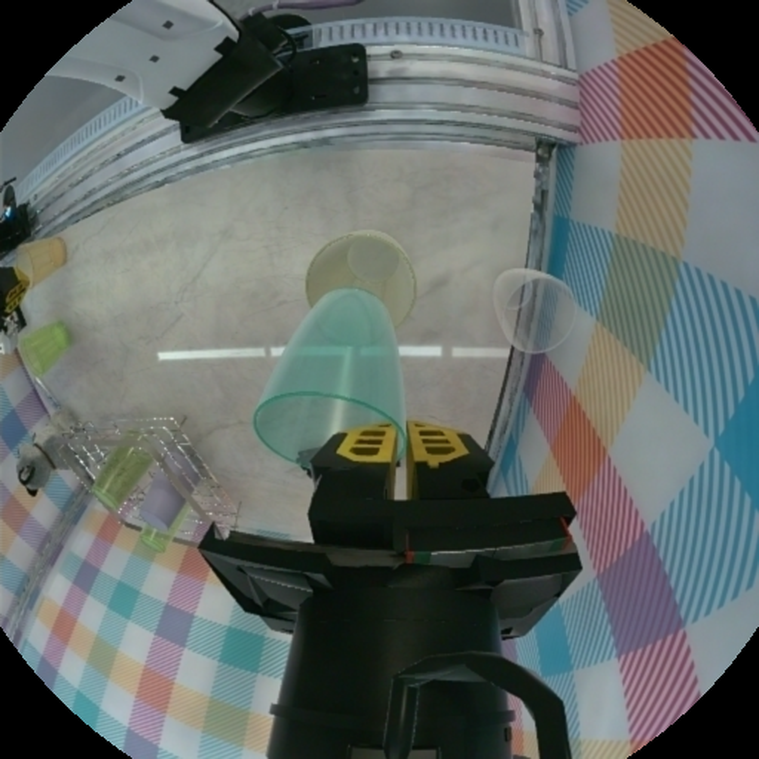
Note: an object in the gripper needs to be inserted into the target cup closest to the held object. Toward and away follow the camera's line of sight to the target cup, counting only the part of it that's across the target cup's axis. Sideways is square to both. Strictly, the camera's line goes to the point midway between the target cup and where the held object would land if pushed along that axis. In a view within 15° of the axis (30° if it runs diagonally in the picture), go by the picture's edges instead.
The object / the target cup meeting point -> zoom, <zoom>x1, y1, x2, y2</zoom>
<zoom>180, 170, 530, 520</zoom>
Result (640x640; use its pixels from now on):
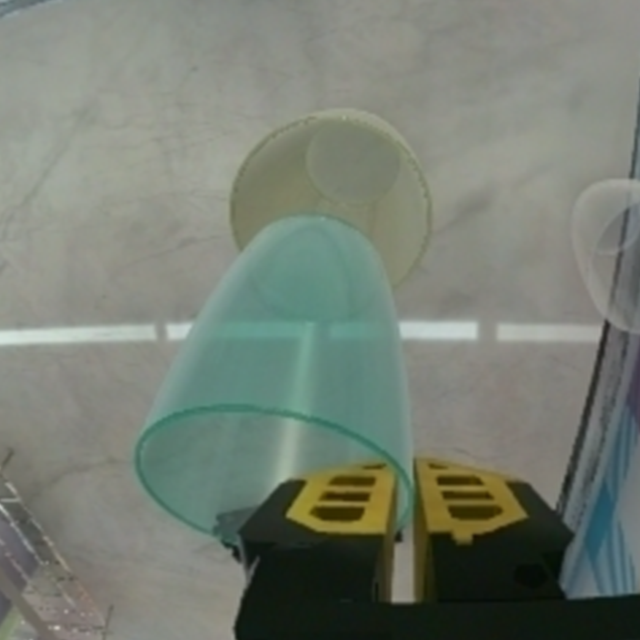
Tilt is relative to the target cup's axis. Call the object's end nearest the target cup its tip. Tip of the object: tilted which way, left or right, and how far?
5° to the left
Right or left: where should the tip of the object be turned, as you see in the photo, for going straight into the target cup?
right
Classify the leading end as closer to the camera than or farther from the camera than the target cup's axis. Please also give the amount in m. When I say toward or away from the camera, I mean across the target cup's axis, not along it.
Farther, 0.0179 m
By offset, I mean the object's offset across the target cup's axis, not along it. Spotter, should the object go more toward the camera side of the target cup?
Yes
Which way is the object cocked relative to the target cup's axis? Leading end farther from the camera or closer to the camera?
Closer
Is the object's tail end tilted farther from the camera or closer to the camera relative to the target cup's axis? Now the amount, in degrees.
Farther, 15°
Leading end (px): (314,268)
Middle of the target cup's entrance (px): (328,218)
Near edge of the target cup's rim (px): (365,127)
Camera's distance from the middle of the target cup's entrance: 22.1 cm
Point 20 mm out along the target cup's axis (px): (322,235)
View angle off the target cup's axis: 18°
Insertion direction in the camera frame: [0.06, -0.55, 0.83]
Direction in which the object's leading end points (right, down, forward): [0.06, -0.76, 0.65]
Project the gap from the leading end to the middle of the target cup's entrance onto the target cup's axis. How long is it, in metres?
Hard to tell at this size: roughly 0.0040 to 0.0270 m. A closer look would help.
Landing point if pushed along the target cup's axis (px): (317,260)
